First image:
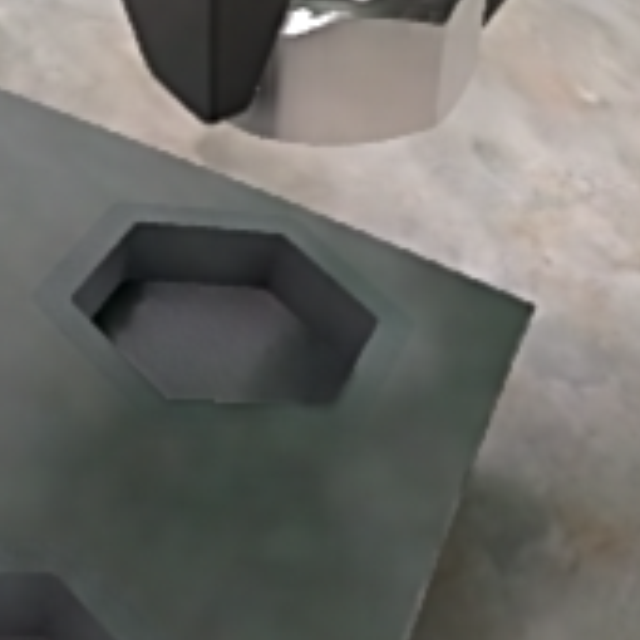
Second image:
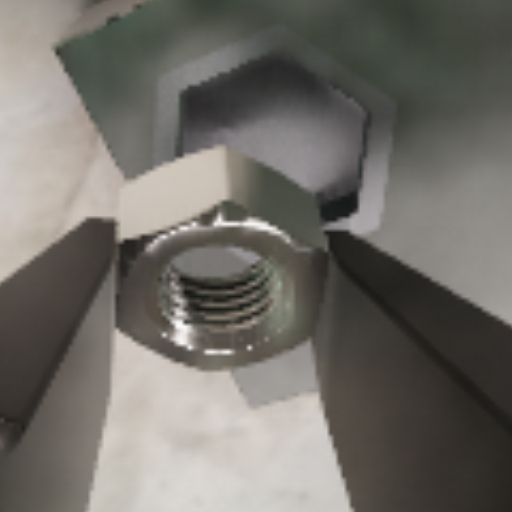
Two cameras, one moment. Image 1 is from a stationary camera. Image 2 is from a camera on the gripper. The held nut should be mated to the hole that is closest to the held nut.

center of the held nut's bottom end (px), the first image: (332, 89)
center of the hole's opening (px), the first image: (228, 308)
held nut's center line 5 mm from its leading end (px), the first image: (335, 40)
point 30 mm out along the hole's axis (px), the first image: (315, 39)
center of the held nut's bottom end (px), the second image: (213, 228)
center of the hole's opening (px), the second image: (268, 152)
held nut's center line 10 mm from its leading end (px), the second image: (217, 284)
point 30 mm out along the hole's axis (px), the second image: (254, 254)
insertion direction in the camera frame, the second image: [0.22, -0.34, 0.92]
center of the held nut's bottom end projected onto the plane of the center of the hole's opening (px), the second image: (230, 153)
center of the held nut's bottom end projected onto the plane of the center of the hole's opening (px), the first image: (265, 289)
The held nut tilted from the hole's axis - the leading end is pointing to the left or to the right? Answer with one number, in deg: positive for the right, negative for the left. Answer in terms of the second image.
-11
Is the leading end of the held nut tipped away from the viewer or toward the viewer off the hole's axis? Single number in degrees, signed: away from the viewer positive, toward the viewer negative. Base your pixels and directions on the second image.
-10
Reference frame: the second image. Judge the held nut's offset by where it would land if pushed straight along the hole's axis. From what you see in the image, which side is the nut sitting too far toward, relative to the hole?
The left
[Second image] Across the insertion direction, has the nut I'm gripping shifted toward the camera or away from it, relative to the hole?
It has shifted away from the camera.
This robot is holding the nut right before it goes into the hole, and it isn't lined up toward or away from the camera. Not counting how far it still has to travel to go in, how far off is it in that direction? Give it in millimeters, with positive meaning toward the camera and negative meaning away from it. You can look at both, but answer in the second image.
-1 mm
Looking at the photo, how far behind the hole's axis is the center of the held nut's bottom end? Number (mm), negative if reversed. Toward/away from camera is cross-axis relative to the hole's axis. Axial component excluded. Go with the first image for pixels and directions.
5
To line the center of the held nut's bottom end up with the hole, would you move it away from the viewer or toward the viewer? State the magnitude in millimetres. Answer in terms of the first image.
5 mm toward
